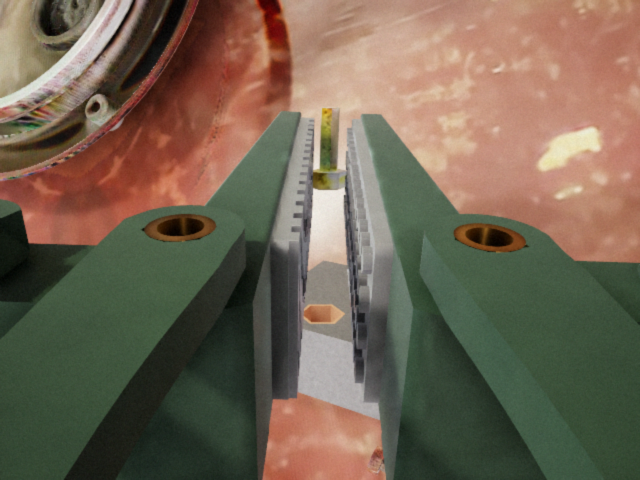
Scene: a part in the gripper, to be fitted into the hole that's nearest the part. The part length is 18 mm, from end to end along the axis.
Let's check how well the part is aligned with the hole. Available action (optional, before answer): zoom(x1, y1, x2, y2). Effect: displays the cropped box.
zoom(200, 0, 590, 390)
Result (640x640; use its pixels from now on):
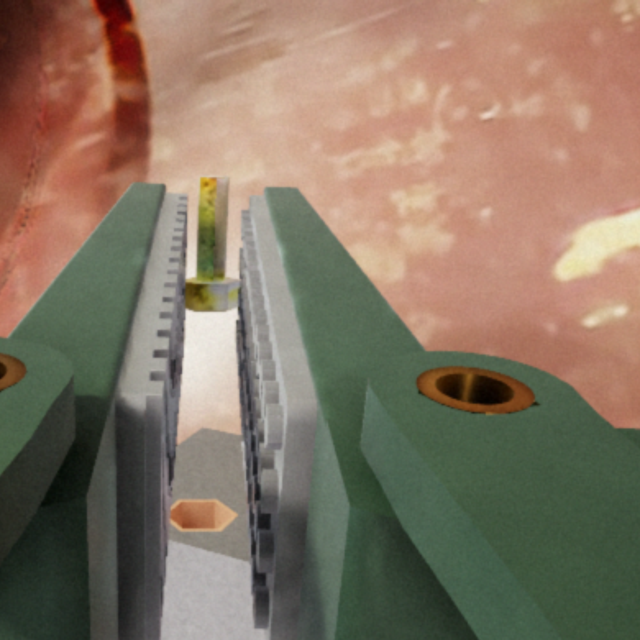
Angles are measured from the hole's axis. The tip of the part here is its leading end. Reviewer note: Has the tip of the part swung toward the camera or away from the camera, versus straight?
The tip has swung 5° toward the camera.
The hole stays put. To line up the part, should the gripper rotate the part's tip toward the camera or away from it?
Rotate the tip 5° away from the camera.
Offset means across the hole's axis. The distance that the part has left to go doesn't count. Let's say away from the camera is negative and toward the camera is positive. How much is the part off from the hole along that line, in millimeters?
+3.1 mm
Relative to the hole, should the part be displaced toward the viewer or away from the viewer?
Away from the viewer
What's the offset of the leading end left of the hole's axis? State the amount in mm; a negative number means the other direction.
-1.9
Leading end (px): [210, 307]
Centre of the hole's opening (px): [199, 514]
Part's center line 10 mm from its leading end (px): [209, 234]
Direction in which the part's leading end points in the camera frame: [0.02, 0.96, 0.27]
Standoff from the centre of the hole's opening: 34.1 mm
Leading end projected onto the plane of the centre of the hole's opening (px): [211, 524]
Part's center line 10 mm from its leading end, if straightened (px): [209, 235]
